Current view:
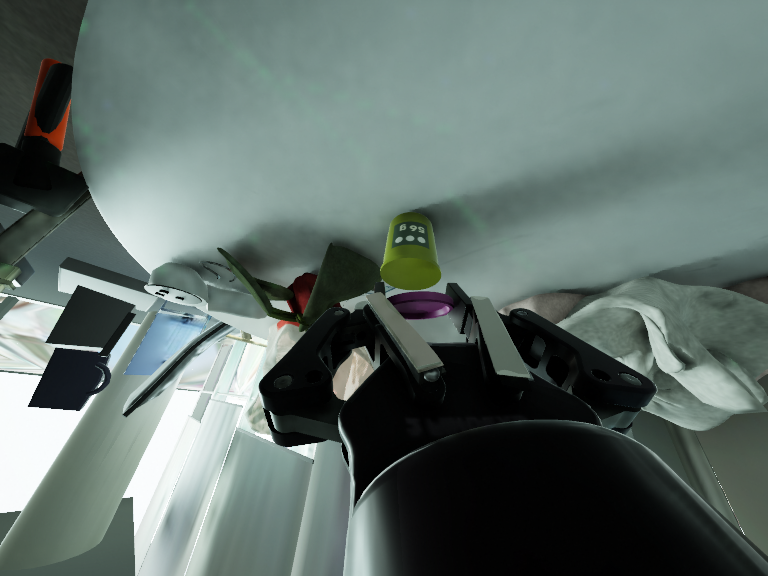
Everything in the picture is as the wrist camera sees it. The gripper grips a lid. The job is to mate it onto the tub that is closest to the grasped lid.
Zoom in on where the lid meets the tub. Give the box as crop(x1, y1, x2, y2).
crop(350, 220, 480, 350)
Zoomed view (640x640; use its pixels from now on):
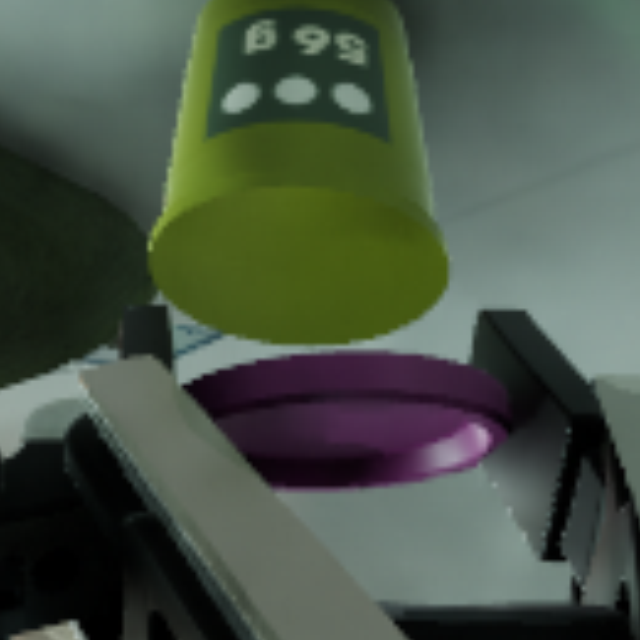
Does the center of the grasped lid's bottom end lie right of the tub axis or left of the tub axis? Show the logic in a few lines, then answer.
Leading end at [331, 409], tub at [296, 275]
Gap along the axis ≈ 22.3 mm
Pushed straight on, it lands at [336, 280]
Its miss has a component of 39.6 px right
Scale that way ≈ 6.45 px/mm
Offset = 39.6 / 6.45 = 6.1 mm
Answer: right
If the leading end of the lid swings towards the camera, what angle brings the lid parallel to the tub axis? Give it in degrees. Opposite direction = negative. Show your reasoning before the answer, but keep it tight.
Leading end at [331, 409]
10 mm back along its center line: [335, 476]
If it were straight, that would be at [329, 473]
The difference has a component of 3.4 px farther from the camera
At about 2.6 px/mm, that's 3.4 / 2.6 = 1.3 mm
Its rear end leans asin(1.3 / 10) = 7° that way, so its leading end points closer to the camera
Answer: -7
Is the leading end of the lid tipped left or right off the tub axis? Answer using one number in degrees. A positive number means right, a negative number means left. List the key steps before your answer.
Leading end at [331, 409]
10 mm back along its center line: [335, 476]
If it were straight, that would be at [329, 473]
The difference has a component of 6.6 px right
At about 7.08 px/mm, that's 6.6 / 7.08 = 0.9 mm
Its rear end leans asin(0.9 / 10) = 5° that way, so its leading end points left
Answer: -5
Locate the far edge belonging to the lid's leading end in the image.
[324, 454]
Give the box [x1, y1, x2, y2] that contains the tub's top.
[148, 186, 449, 346]
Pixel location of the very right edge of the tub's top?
[451, 281]
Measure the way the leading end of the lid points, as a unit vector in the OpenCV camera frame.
[0.00, -0.93, 0.37]
